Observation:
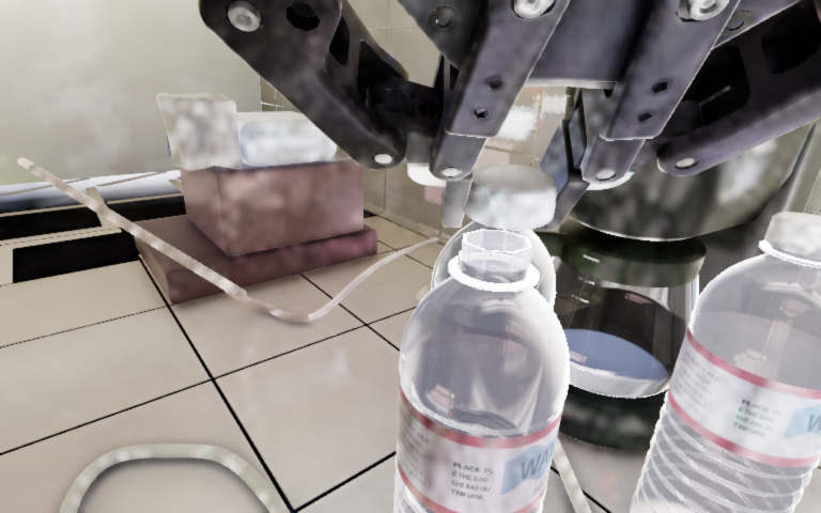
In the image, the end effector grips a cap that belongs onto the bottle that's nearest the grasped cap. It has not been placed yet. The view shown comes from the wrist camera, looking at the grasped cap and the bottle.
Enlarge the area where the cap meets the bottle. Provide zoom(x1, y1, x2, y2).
zoom(420, 130, 590, 300)
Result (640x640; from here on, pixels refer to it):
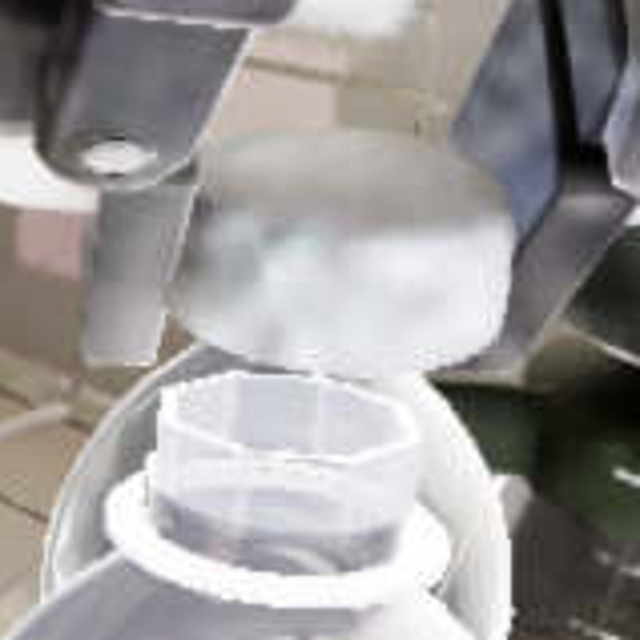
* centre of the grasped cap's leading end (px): (326, 300)
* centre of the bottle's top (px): (288, 412)
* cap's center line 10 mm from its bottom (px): (341, 193)
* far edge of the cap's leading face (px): (333, 236)
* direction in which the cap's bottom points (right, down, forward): [-0.02, 0.86, 0.51]
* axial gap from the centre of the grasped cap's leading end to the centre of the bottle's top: 11 mm
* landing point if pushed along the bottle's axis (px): (311, 414)
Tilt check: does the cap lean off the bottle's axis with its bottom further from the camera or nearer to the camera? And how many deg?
further, 9 degrees
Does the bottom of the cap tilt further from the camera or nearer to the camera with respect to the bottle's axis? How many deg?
further, 9 degrees
